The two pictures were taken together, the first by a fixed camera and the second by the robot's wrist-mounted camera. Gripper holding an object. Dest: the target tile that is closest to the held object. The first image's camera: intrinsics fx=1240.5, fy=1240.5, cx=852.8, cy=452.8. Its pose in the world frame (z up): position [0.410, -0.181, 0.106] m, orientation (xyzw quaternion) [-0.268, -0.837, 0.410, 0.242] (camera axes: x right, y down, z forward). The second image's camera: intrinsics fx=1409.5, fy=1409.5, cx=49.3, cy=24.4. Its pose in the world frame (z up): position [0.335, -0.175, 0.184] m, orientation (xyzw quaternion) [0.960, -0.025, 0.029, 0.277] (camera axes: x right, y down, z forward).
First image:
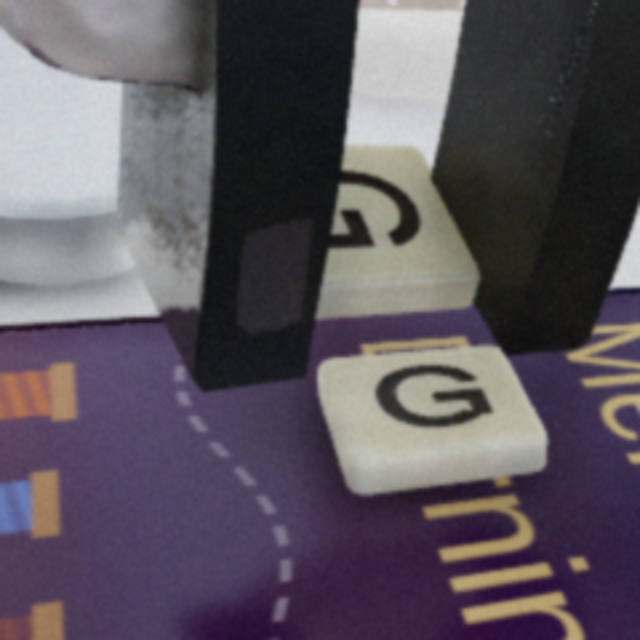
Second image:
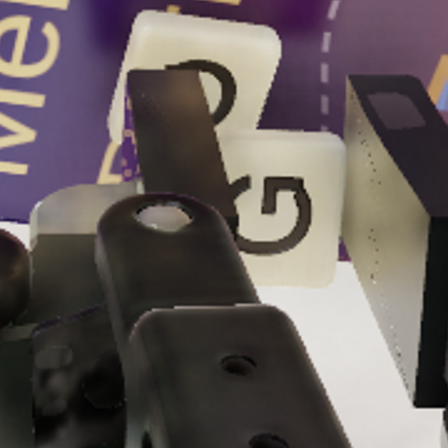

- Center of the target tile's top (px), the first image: (431, 395)
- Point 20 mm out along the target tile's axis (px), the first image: (431, 214)
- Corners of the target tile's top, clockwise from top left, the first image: (313, 355), (501, 340), (553, 436), (347, 461)
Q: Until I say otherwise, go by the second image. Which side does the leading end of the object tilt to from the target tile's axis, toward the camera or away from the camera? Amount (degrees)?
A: 19° away
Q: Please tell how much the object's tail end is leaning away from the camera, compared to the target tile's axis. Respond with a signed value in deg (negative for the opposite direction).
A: -19
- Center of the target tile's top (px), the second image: (195, 96)
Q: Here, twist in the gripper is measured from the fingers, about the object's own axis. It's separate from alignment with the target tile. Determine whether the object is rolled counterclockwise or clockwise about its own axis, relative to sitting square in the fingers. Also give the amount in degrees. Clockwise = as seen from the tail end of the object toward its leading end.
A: 2° clockwise
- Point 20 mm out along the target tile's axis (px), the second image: (222, 193)
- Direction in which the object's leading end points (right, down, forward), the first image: [-0.42, 0.62, 0.66]
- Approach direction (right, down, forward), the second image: [-0.07, -0.53, 0.85]
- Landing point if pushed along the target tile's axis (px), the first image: (352, 379)
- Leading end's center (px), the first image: (346, 243)
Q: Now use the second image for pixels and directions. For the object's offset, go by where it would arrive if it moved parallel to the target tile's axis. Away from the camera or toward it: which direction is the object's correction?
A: Toward the camera.
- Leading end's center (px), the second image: (258, 202)
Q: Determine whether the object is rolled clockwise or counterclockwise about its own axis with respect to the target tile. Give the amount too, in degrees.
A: 8° counterclockwise
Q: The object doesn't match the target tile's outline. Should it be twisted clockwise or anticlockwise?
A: clockwise
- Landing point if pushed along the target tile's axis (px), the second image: (236, 130)
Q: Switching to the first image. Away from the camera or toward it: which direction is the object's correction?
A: Toward the camera.
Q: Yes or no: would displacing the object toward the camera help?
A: Yes
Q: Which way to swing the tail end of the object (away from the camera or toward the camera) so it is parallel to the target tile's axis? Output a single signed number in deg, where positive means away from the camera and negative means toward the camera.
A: 16
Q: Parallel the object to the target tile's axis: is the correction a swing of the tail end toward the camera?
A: No
